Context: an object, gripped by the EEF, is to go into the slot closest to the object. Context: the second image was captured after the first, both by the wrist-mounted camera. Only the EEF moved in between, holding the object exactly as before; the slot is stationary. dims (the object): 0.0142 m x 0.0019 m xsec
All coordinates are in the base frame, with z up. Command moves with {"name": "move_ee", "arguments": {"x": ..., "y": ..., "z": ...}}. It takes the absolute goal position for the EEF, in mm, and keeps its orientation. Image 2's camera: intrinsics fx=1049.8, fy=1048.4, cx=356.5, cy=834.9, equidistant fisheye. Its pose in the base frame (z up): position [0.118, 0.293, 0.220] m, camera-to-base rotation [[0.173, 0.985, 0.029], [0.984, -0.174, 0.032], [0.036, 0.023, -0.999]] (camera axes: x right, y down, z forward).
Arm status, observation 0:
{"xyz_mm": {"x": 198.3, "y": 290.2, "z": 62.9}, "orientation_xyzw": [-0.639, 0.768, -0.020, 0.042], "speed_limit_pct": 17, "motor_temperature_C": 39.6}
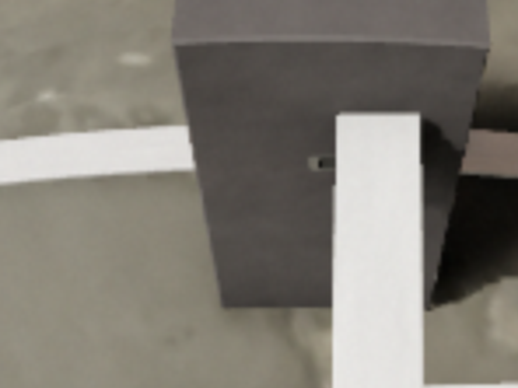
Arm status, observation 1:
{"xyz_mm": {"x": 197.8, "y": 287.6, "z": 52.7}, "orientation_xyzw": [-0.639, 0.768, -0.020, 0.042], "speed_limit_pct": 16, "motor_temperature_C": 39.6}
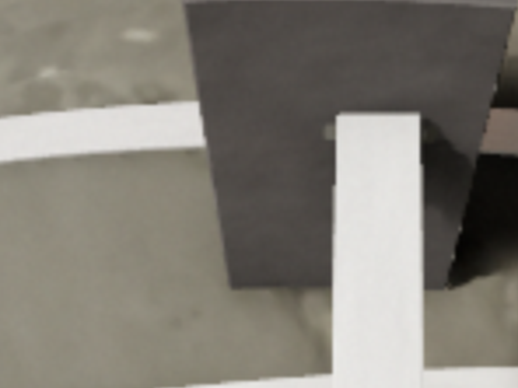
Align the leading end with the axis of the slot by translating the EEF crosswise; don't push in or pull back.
{"name": "move_ee", "arguments": {"x": 197.9, "y": 288.3, "z": 47.1}}

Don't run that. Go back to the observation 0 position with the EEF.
{"name": "move_ee", "arguments": {"x": 198.3, "y": 290.2, "z": 62.9}}

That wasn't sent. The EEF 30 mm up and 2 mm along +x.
{"name": "move_ee", "arguments": {"x": 199.8, "y": 287.6, "z": 82.7}}

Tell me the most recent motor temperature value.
39.6 C
